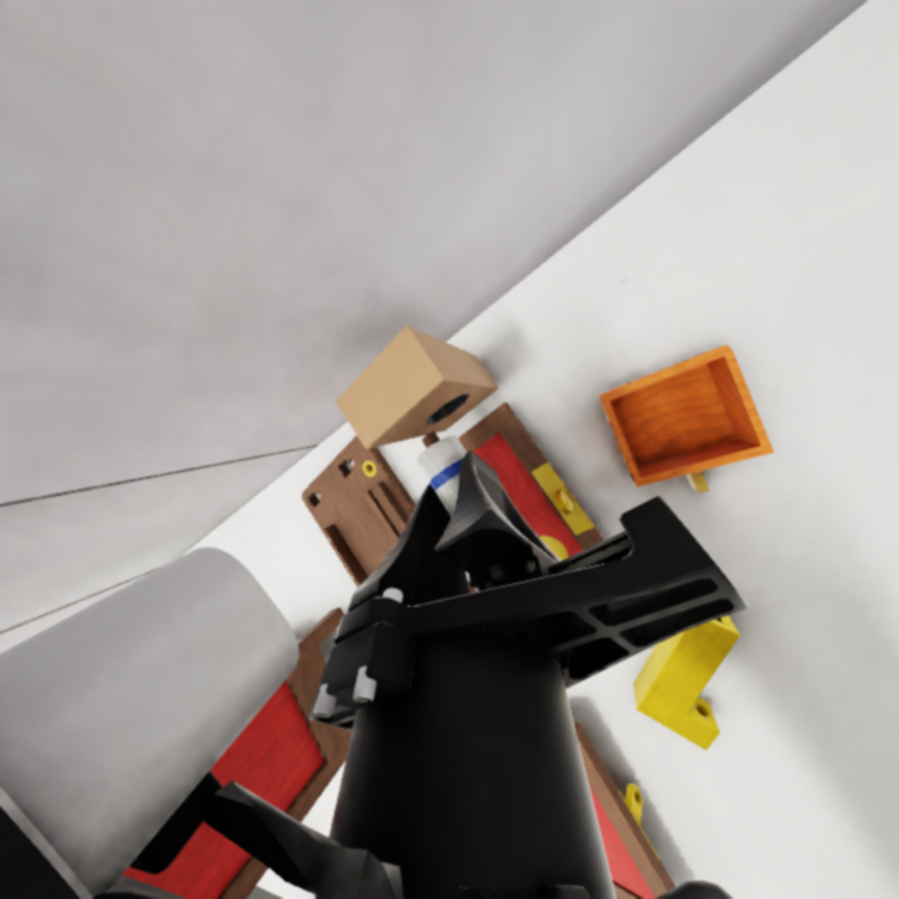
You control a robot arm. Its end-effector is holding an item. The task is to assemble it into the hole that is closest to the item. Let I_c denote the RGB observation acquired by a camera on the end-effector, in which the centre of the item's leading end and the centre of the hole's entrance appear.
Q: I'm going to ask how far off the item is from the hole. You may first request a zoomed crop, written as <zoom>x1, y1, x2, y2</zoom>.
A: <zoom>350, 360, 500, 510</zoom>
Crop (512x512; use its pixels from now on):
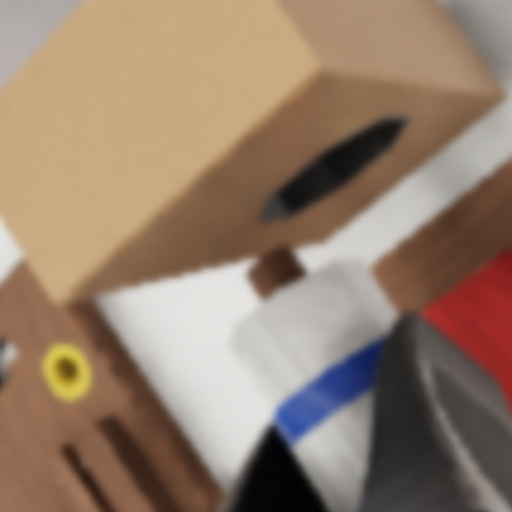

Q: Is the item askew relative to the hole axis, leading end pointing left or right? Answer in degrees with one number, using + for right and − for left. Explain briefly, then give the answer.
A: Leading end at [267, 260]
20 mm back along its center line: [332, 363]
If it were straight, that would be at [335, 362]
The difference has a component of 2.4 px left
At about 6.22 px/mm, that's 2.4 / 6.22 = 0.4 mm
Its tail end leans asin(0.4 / 20) = 1° that way, so its leading end points right
So: 1

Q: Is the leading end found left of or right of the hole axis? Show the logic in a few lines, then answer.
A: Leading end at [267, 260], hole at [334, 170]
Gap along the axis ≈ 6.3 mm
Pushed straight in, it lands at [246, 229]
Its miss has a component of 105.3 px left
Scale that way ≈ 6.09 px/mm
Offset = 105.3 / 6.09 = 17.3 mm
So: left

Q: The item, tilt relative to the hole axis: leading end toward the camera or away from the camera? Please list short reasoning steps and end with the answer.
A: If it were straight, the item would be seen about 80° from end-on
It's seen about 75° from end-on
Its tail end leans 80 - 75 = 5° toward the camera, so its leading end points away from the camera
So: away
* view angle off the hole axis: 77°
